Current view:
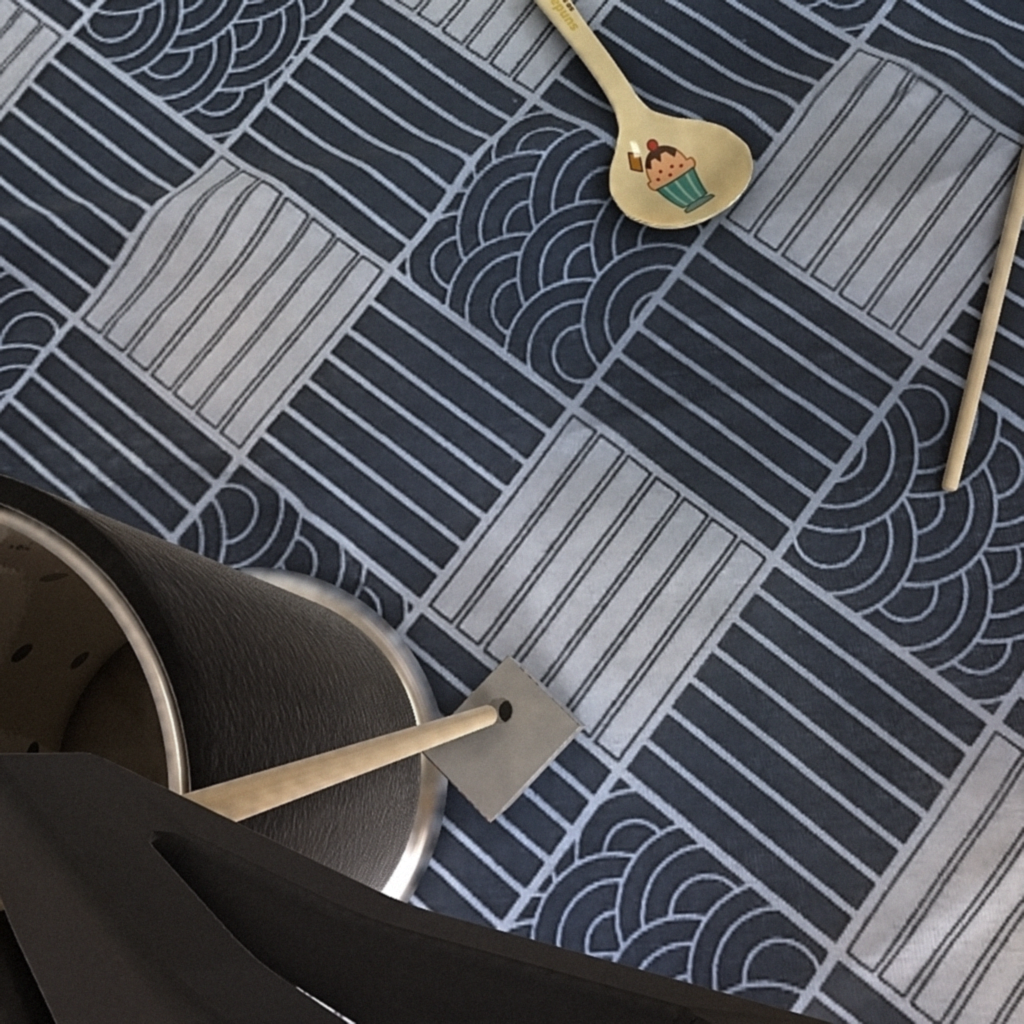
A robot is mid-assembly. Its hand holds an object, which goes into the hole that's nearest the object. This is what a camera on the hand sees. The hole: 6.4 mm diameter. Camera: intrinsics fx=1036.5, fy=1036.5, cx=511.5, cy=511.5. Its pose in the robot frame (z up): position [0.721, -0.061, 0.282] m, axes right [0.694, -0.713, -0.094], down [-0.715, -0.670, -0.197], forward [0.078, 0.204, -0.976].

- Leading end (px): (488, 715)
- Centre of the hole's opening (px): (499, 710)
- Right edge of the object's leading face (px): (497, 715)
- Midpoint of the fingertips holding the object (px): (6, 795)
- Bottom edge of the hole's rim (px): (499, 723)
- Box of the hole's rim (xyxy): [487, 697, 512, 723]
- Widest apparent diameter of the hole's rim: 26 px
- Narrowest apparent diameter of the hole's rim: 25 px
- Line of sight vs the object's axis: 13.1°
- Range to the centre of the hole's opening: 26.0 cm

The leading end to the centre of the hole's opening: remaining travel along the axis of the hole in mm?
Hard to tell when looking along the axis: about 0 to 21 mm. A side view would settle it.

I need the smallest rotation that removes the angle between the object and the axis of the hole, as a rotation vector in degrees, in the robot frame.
[1, 7, 0]

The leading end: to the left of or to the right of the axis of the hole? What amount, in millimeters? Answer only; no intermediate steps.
Left, 2.5 mm

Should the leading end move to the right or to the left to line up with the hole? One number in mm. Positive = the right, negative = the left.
+2.5

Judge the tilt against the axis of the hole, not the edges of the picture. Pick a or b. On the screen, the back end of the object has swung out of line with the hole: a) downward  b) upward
a

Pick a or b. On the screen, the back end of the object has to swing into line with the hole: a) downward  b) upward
b

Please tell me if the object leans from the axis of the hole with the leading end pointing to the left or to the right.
Right

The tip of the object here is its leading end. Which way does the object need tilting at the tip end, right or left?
Left

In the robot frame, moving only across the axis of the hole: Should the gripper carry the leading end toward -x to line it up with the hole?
No

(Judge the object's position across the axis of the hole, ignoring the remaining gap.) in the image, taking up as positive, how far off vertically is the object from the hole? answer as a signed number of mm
-1.2 mm

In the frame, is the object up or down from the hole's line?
It's down from the line in the frame.

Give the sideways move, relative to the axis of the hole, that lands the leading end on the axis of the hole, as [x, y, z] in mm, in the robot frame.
[2.6, -1.0, 0.0]

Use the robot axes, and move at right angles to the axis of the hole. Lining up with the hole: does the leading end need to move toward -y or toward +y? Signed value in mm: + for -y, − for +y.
+1.0
